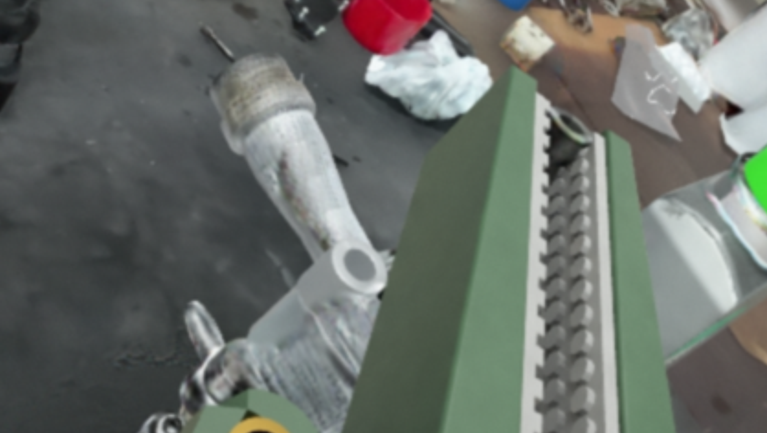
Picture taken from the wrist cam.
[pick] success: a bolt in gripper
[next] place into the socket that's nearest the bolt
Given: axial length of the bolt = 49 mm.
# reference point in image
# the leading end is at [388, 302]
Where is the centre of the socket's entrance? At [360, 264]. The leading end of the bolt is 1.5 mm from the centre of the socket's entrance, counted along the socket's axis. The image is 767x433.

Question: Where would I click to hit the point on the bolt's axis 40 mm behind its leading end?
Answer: [534, 161]
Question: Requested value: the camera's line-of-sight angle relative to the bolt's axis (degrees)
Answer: 49.0 degrees
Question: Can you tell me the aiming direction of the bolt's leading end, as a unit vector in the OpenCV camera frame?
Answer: [-0.63, 0.66, 0.42]
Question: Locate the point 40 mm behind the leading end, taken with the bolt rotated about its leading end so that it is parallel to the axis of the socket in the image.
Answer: [538, 165]
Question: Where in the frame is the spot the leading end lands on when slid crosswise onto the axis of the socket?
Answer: [365, 259]
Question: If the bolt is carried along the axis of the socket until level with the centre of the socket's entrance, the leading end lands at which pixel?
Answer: [383, 307]
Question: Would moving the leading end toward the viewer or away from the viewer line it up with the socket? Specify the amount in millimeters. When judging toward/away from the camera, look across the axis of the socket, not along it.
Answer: Away, 2.9 mm
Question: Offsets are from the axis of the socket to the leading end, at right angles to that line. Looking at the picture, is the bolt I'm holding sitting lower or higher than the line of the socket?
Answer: lower
